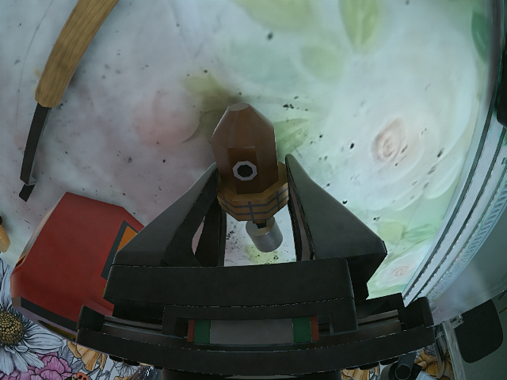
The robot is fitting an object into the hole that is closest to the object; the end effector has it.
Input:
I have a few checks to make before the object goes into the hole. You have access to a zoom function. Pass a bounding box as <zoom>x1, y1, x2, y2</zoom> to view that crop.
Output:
<zoom>210, 160, 310, 260</zoom>
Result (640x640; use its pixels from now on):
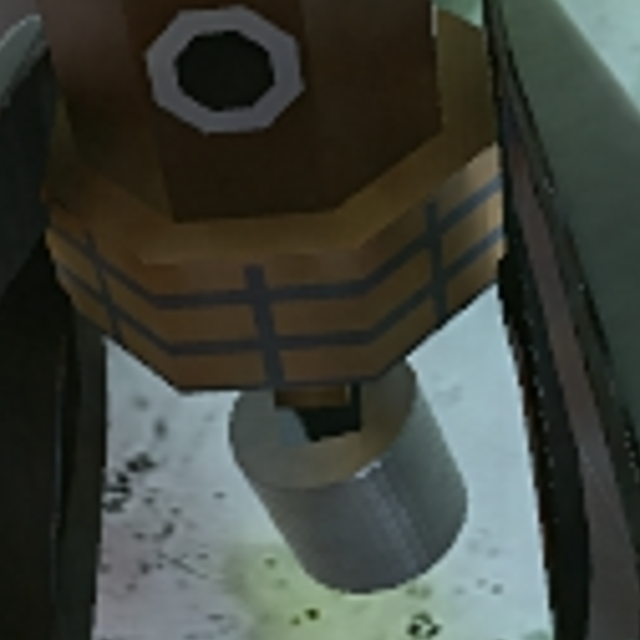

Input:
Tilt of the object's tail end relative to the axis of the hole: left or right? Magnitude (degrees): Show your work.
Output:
Leading end at [313, 381]
30 mm back along its center line: [267, 128]
If it were straight, that would be at [190, 147]
The difference has a component of 76.8 px right
At about 12.47 px/mm, that's 76.8 / 12.47 = 6.2 mm
Its tail end leans asin(6.2 / 30) = 12° that way, so its leading end points left
=> Right, 12°

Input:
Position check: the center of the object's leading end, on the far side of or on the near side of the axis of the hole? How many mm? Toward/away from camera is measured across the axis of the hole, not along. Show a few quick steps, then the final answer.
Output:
Leading end at [313, 381], hole at [320, 407]
Gap along the axis ≈ 1.5 mm
Pushed straight in, it lands at [319, 391]
Its miss has a component of 14.6 px to the far side
Scale that way ≈ 7.68 px/mm
Offset = 14.6 / 7.68 = 1.9 mm
=> Far side, 1.9 mm

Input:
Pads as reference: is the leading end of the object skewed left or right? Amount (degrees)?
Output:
Left, 1°

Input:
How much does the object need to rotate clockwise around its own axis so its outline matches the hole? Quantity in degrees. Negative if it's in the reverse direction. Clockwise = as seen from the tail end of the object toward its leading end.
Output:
-2
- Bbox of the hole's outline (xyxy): [279, 365, 363, 450]
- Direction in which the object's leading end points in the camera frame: [0.14, 0.75, 0.64]
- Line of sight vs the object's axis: 43°
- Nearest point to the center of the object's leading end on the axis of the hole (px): [314, 397]
